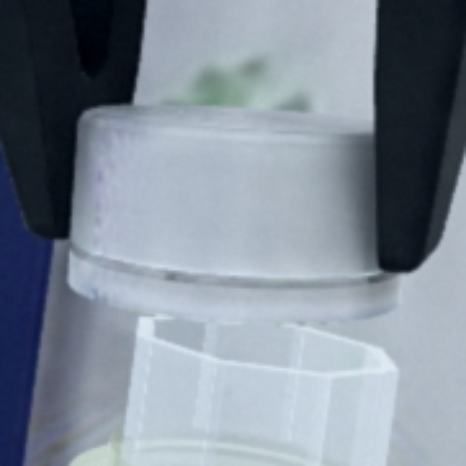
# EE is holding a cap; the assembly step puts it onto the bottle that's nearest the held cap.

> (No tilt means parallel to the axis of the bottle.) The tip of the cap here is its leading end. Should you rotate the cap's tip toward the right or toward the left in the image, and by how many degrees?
Toward the left, 4°
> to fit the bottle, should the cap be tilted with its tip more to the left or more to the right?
left
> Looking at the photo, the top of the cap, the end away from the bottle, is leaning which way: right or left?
left
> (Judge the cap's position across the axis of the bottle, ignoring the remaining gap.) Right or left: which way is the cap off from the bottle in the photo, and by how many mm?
Left, 3.3 mm
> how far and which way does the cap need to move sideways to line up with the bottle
3.3 mm right
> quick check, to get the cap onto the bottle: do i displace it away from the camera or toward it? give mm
toward the camera, 4.1 mm
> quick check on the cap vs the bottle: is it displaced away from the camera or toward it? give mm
away from the camera, 4.1 mm
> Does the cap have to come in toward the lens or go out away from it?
in
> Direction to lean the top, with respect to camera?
Away from the camera.
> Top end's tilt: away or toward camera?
toward
